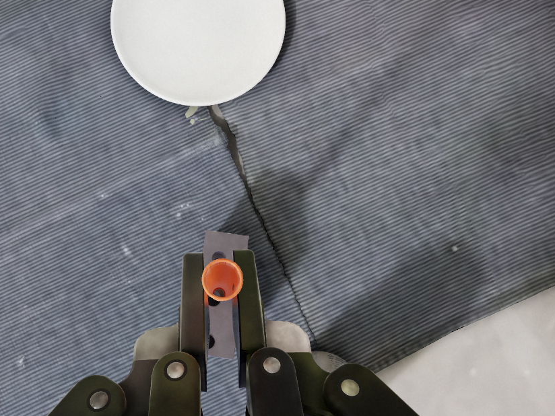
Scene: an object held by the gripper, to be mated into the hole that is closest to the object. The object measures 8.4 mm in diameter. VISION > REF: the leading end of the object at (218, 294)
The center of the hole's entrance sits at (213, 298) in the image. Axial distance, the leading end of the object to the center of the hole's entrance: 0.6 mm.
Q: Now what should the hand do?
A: Swing the object's rear end 6° toward the top of the picture, pivoting on its leading end. Shift the object 3.7 mm left and 2.7 mm toward the bottom of the picture. Then push it straight in.
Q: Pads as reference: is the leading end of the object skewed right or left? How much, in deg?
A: Right, 1°
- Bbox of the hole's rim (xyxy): [205, 290, 220, 306]
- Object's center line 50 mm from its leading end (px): (219, 293)
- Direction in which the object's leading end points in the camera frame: [-0.01, 0.26, 0.96]
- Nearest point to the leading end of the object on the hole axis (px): (213, 298)
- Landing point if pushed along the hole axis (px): (218, 294)
